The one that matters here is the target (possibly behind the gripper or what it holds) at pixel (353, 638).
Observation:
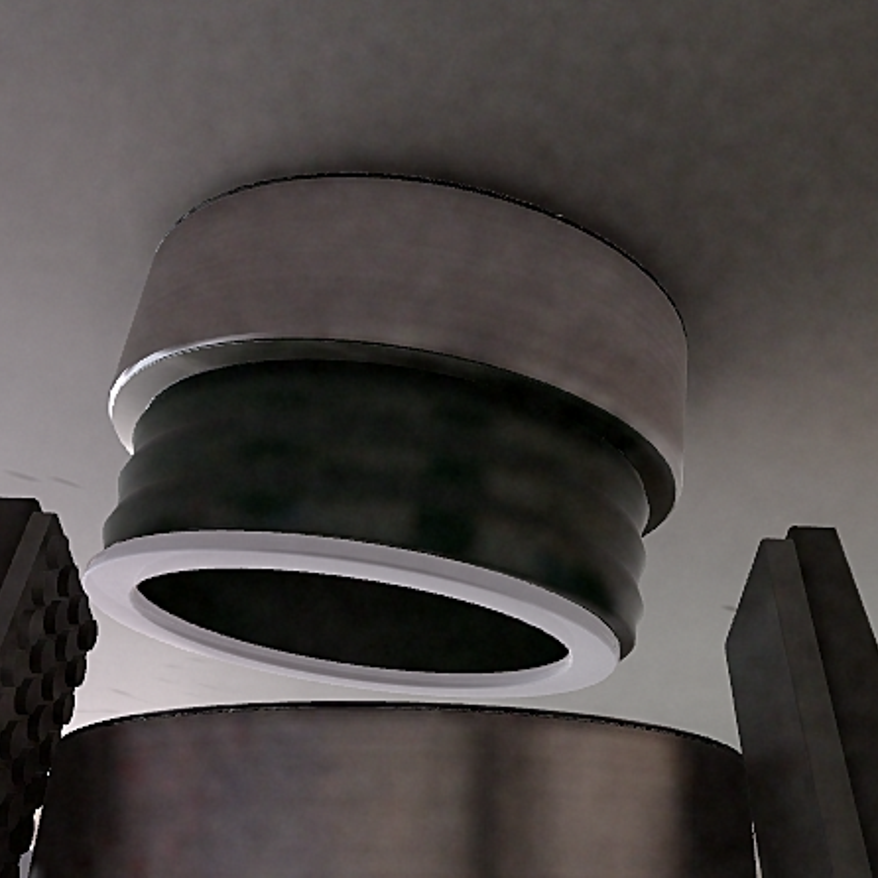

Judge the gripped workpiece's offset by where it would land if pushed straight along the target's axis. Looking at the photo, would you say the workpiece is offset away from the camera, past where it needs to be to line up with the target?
No
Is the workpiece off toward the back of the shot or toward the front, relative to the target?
Toward the front
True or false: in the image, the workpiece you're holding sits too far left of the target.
False
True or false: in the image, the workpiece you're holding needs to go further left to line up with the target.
True
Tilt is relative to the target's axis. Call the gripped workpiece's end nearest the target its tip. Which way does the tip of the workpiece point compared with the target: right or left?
Left
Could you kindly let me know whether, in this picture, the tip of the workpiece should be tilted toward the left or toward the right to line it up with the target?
The tip should be tilted toward the right.
